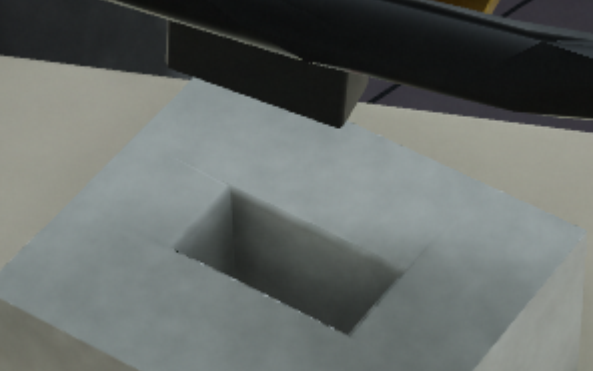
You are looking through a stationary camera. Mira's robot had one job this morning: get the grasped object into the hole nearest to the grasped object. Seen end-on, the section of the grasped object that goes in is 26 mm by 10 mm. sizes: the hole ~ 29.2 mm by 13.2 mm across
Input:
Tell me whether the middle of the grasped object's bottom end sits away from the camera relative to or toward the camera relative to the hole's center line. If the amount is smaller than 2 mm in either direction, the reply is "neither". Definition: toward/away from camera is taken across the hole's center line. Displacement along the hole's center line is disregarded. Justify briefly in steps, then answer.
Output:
Bottom at [266, 78], hole at [287, 258]
Gap along the axis ≈ 31.1 mm
Pushed straight in, it lands at [274, 236]
Its miss has a component of 23.1 px away from the camera
Scale that way ≈ 5.18 px/mm
Offset = 23.1 / 5.18 = 4.5 mm
Final answer: Away
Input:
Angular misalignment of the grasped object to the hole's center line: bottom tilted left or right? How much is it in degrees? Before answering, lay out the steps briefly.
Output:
Bottom at [266, 78]
10 mm back along its center line: [269, 26]
If it were straight, that would be at [263, 23]
The difference has a component of 5.8 px right
At about 7.61 px/mm, that's 5.8 / 7.61 = 0.8 mm
Its rear end leans asin(0.8 / 10) = 5° that way, so its bottom points left
Final answer: Left, 5 degrees
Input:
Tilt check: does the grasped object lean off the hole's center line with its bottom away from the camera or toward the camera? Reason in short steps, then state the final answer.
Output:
If it were straight, the grasped object would be seen about 46° from end-on
It's seen about 44° from end-on
Its rear end leans 46 - 44 = 2° toward the camera, so its bottom points away from the camera
Final answer: Away
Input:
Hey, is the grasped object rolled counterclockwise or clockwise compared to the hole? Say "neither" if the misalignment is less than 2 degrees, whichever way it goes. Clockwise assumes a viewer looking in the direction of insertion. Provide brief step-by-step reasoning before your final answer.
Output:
Across its bottom, its midline runs from [178, 47] to [355, 110]
Matched to the hole, that would run from [187, 36] to [346, 121]
So it's rolled about 11° counterclockwise
Final answer: Counterclockwise
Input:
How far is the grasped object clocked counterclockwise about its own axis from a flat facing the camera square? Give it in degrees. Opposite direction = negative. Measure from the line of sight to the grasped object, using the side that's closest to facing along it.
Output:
-21
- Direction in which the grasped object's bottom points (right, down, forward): [-0.08, 0.64, 0.77]
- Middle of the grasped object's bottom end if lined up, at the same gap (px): [280, 101]
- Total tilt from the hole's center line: 5 degrees
